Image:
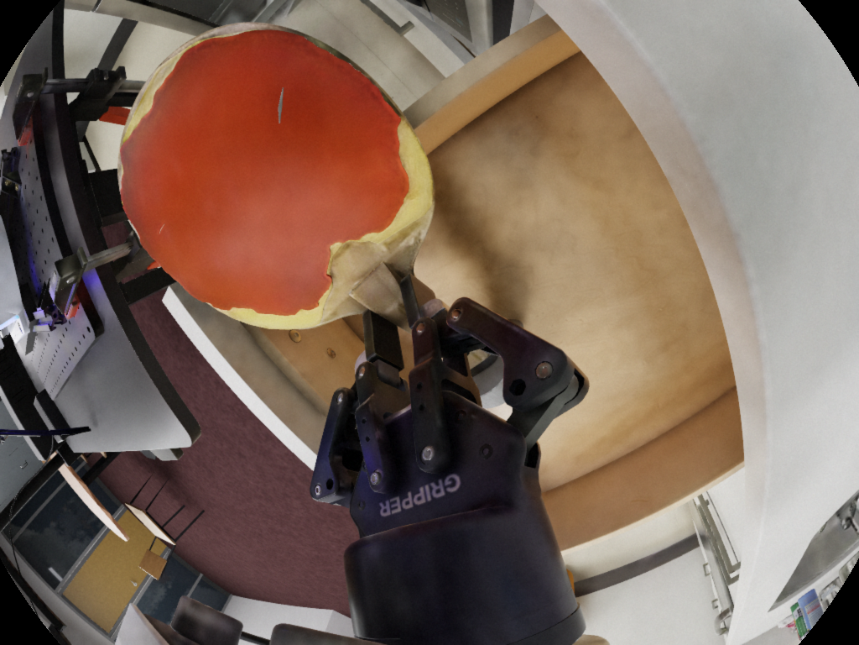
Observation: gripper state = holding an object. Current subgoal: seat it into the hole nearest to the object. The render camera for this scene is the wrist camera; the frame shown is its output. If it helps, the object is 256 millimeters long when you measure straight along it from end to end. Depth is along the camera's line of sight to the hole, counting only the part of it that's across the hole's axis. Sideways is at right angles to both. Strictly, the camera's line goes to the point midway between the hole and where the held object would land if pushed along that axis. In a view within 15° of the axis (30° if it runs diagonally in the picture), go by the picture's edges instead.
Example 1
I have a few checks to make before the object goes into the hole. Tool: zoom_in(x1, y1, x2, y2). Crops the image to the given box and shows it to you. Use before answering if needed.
zoom_in(360, 240, 550, 430)
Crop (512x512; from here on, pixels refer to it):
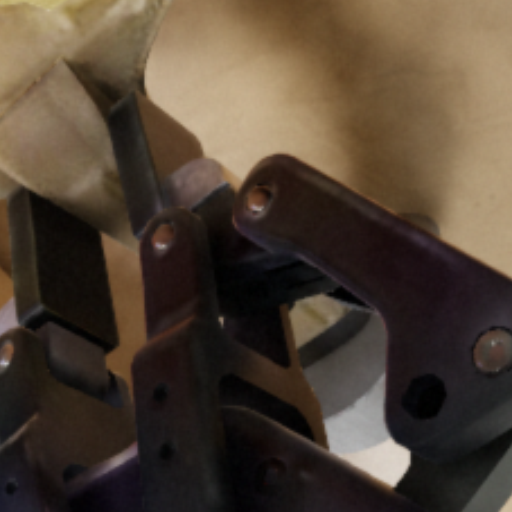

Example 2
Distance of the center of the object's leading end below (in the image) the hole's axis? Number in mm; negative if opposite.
-2

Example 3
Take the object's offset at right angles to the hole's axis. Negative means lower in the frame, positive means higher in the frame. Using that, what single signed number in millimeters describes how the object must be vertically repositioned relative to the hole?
-2 mm

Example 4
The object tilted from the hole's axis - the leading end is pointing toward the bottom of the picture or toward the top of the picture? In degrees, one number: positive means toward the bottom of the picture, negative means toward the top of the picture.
0.6

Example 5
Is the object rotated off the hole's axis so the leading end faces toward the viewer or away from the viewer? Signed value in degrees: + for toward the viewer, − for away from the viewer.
0.7

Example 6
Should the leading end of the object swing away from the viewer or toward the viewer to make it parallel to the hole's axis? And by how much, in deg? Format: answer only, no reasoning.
away, 0.7 degrees

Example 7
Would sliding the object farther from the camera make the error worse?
Yes

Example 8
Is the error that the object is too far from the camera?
Yes

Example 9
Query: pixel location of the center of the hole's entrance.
(311, 314)

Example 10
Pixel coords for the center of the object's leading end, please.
(308, 302)

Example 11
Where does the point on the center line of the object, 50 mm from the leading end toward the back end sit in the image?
(187, 211)

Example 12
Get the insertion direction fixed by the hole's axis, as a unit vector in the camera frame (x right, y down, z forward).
[0.65, 0.46, 0.60]

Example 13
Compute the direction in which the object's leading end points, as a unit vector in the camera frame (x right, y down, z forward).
[0.65, 0.48, 0.60]

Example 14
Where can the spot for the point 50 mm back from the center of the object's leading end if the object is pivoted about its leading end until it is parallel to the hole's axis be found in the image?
(187, 214)

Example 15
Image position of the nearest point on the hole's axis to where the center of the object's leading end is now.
(307, 311)

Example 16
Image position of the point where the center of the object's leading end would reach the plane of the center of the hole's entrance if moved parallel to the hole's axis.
(312, 305)
